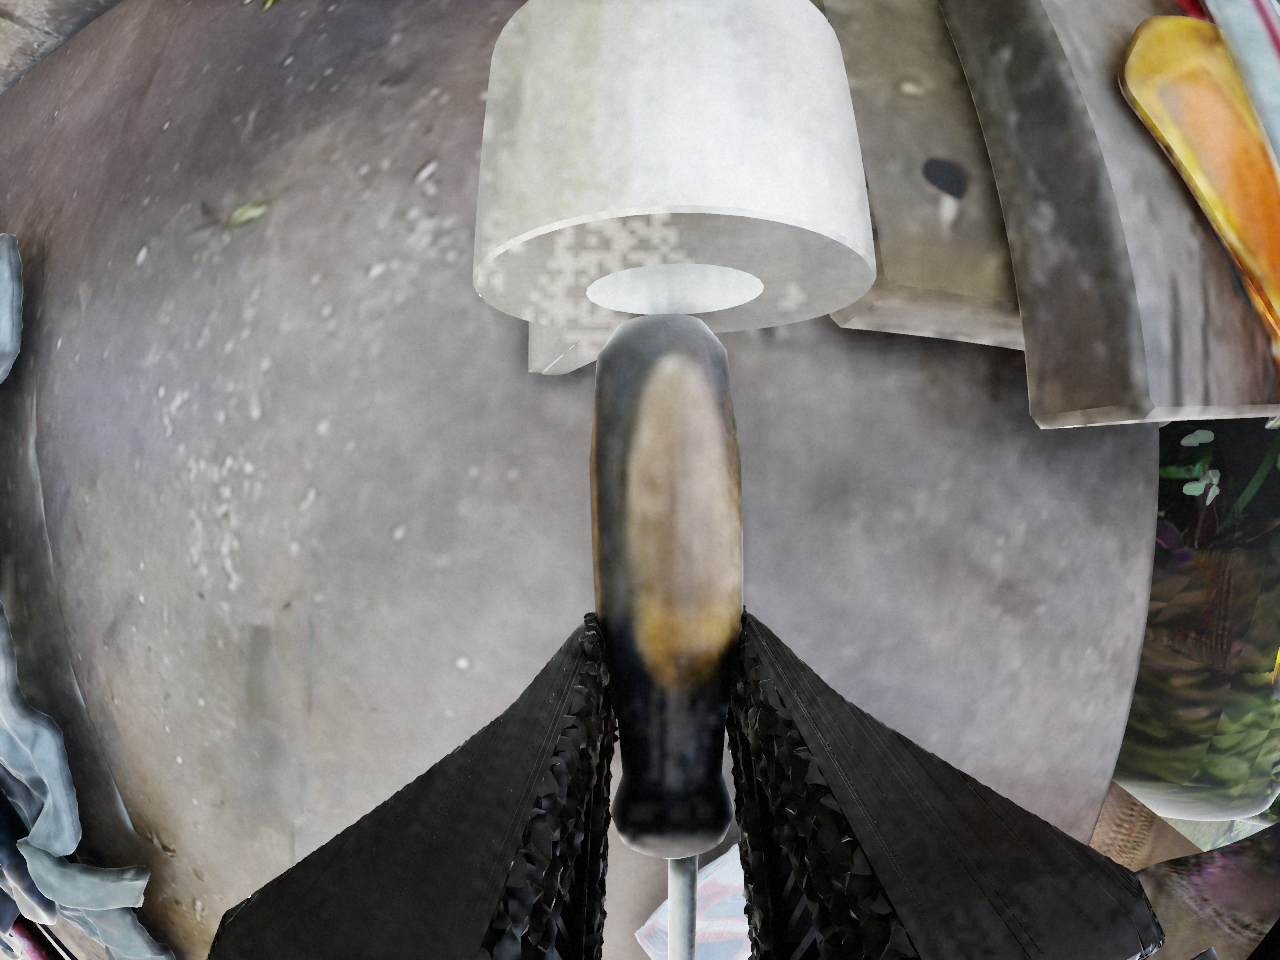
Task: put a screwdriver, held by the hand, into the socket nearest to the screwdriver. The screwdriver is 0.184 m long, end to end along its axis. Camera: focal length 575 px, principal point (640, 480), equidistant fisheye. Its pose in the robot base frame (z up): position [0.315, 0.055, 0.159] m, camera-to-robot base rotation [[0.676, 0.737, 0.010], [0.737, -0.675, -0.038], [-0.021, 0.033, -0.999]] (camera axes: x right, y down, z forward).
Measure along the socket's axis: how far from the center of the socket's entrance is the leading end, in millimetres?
2.1 mm
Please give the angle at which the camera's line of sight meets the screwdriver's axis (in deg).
70
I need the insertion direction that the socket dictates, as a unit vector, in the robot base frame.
[-0.75, 0.67, 0.00]
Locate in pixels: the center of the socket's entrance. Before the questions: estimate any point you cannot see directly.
(675, 292)
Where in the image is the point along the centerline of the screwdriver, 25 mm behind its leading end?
(665, 473)
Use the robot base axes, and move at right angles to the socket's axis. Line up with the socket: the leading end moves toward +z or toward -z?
+z
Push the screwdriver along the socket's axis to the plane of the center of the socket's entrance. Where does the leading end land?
(661, 310)
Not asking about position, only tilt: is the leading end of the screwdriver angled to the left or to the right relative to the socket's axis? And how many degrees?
1° left
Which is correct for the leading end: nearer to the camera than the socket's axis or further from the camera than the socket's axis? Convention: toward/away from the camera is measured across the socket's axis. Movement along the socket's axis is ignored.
Further
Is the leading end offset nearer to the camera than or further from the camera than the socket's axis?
Further
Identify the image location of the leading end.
(661, 323)
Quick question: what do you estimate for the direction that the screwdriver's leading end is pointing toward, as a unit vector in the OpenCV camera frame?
[-0.02, -1.00, 0.07]
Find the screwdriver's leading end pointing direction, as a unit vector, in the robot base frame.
[-0.75, 0.66, -0.11]
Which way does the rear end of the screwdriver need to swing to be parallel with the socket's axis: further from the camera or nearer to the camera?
Further
